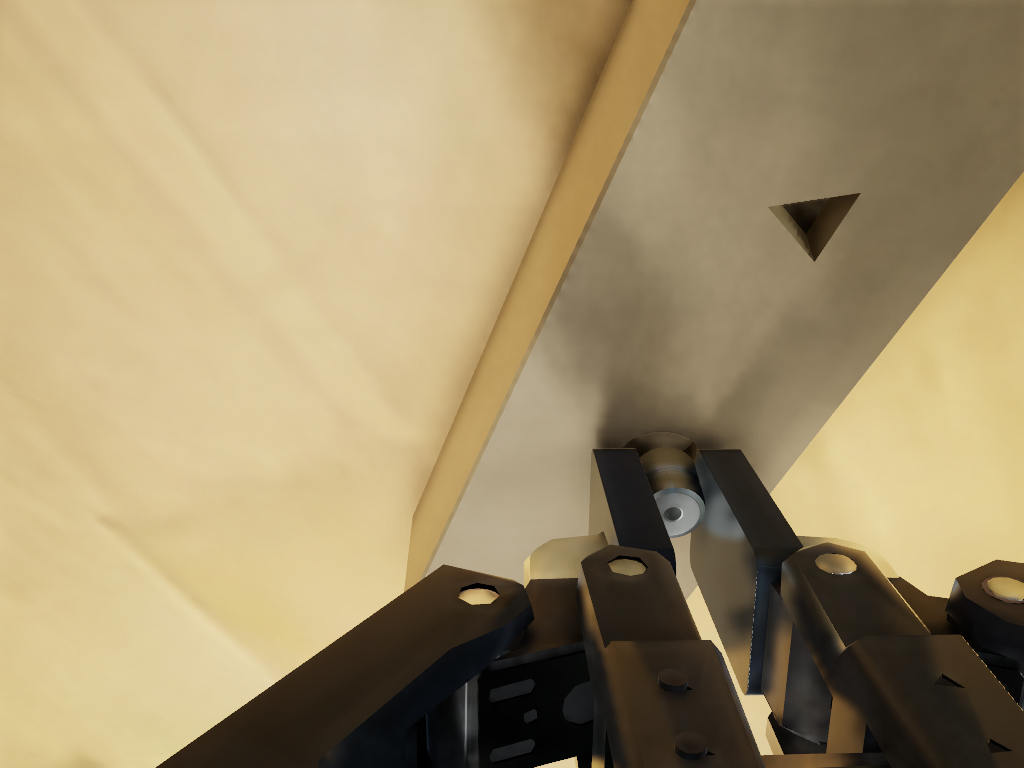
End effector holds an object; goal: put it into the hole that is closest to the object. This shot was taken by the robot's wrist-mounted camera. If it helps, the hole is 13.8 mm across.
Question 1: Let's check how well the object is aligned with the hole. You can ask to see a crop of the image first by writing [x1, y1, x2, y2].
[570, 370, 760, 560]
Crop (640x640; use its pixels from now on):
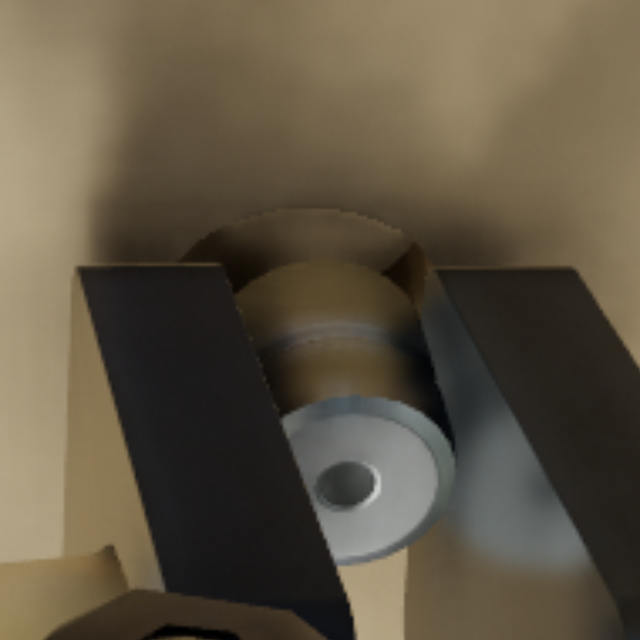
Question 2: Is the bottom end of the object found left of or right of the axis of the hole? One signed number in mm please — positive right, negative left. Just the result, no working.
0.5
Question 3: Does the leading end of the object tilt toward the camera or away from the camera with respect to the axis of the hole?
away
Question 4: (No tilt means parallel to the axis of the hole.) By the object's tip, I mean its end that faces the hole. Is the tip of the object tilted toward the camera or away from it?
away
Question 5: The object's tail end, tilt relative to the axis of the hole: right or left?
right
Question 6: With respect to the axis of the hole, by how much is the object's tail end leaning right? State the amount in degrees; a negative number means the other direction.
4
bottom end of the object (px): (313, 344)
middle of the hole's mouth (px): (299, 305)
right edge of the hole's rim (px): (441, 291)
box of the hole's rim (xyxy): [157, 208, 441, 397]
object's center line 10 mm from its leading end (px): (345, 473)
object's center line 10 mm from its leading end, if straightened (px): (331, 506)
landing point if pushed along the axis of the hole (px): (309, 301)
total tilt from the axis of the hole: 12°
